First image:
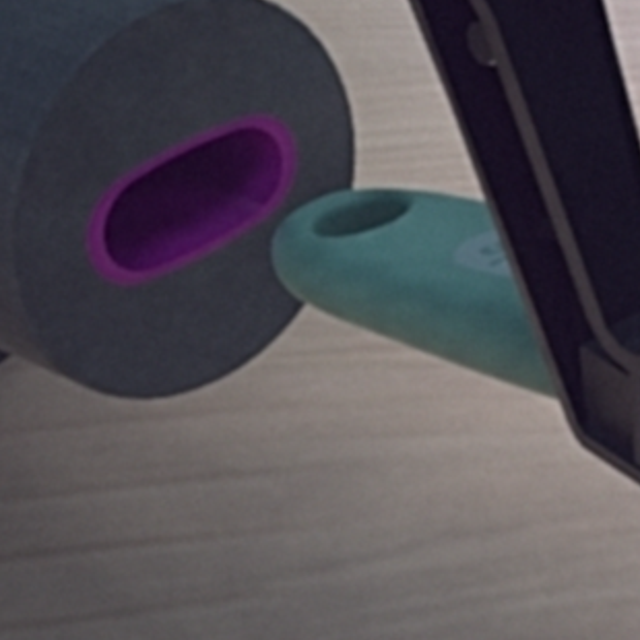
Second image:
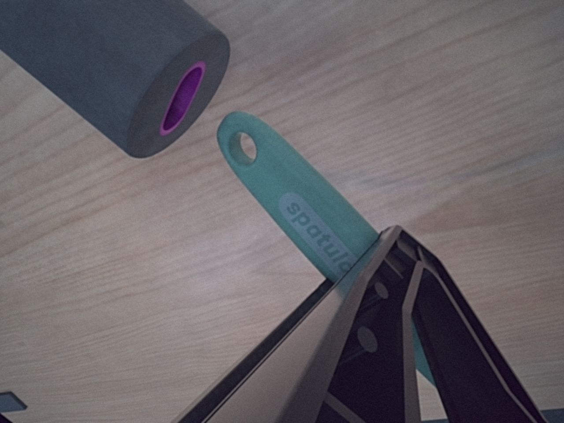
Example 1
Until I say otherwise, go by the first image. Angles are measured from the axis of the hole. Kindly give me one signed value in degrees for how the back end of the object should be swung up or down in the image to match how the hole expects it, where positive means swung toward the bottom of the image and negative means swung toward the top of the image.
+3°
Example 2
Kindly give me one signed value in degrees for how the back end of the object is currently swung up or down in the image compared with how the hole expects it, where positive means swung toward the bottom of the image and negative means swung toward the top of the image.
-3°
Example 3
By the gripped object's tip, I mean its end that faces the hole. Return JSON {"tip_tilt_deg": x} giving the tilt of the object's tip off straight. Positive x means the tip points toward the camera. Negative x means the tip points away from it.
{"tip_tilt_deg": -8}
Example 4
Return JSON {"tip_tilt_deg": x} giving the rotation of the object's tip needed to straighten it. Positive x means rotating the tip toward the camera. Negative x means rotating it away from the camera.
{"tip_tilt_deg": 8}
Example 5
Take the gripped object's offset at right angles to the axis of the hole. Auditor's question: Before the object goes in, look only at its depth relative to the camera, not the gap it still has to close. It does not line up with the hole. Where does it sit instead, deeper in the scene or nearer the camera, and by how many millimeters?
Deeper in the scene, 2.5 mm
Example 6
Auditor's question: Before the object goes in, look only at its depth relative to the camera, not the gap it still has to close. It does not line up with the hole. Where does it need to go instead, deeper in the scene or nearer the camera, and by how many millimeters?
Nearer the camera, 2.5 mm
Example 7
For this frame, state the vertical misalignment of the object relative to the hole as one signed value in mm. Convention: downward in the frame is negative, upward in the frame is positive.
+0.8 mm
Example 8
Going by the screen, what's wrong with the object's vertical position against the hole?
It's high
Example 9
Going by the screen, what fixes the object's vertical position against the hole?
Bring it lower
